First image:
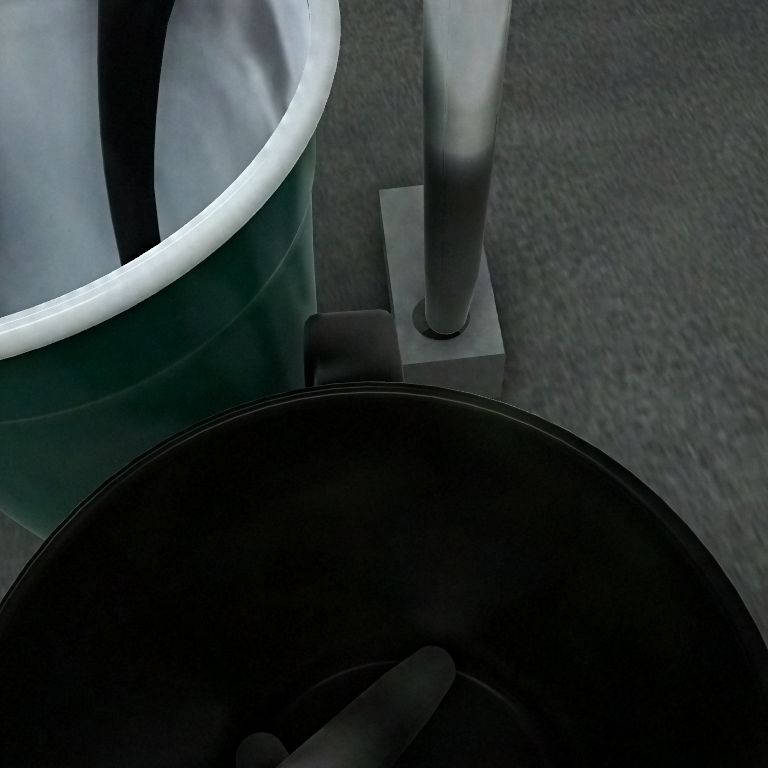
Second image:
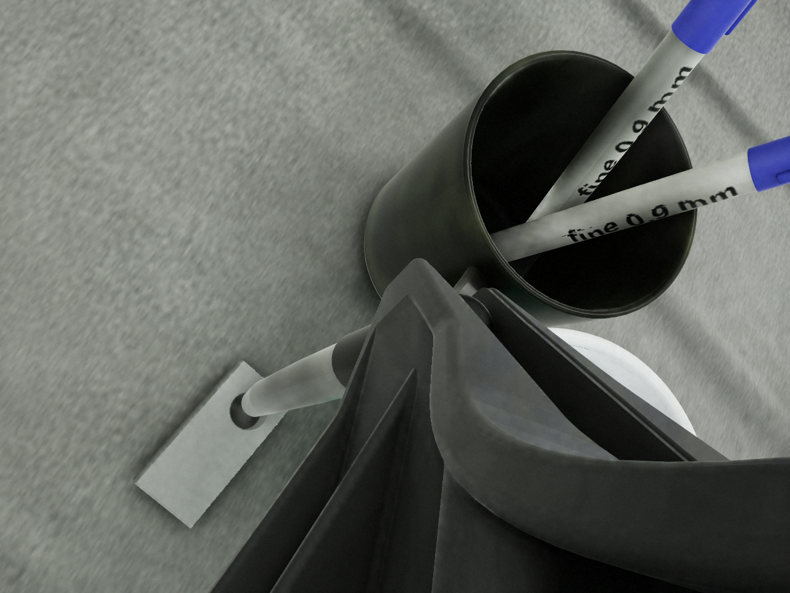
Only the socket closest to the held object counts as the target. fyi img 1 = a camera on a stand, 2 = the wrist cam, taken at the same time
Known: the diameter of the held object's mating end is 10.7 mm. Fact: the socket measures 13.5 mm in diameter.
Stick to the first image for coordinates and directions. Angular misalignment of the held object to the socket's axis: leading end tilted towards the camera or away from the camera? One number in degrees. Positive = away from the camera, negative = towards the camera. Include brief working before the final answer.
If it were straight, the held object would be seen about 34° from end-on
It's seen about 28° from end-on
Its back end leans 34 - 28 = 6° towards the camera, so its leading end points away from the camera
=> 6

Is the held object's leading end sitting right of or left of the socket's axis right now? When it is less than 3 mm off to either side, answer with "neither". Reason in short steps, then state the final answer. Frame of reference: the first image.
Leading end at (445, 319), socket at (441, 316)
Gap along the axis ≈ 2.6 mm
Pushed straight in, it lands at (445, 325)
Its miss has a component of 4.5 px right
Scale that way ≈ 4.29 px/mm
Offset = 4.5 / 4.29 = 1.0 mm
=> neither

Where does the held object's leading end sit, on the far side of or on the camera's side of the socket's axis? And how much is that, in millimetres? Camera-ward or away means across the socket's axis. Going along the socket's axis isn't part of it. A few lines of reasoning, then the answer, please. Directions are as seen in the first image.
Leading end at (445, 319), socket at (441, 316)
Gap along the axis ≈ 2.6 mm
Pushed straight in, it lands at (445, 325)
Its miss has a component of 8.9 px towards the camera
Scale that way ≈ 3.56 px/mm
Offset = 8.9 / 3.56 = 2.5 mm
=> 2.5 mm to the camera's side

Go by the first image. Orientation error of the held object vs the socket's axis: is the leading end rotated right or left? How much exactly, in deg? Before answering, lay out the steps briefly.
Leading end at (445, 319)
50 mm back along its center line: (461, 188)
If it were straight, that would be at (447, 166)
The difference has a component of 13.4 px right
At about 5.52 px/mm, that's 13.4 / 5.52 = 2.4 mm
Its back end leans asin(2.4 / 50) = 3° that way, so its leading end points left
=> 3° left
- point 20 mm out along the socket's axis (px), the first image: (441, 264)
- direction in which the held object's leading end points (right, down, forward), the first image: [0.01, 0.41, 0.91]
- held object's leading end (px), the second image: (253, 403)
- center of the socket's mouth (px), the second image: (248, 411)
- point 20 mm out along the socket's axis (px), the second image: (259, 410)
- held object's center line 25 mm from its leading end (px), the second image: (271, 394)
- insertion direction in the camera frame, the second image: [-0.36, 0.15, 0.92]
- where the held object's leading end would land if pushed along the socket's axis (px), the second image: (252, 403)
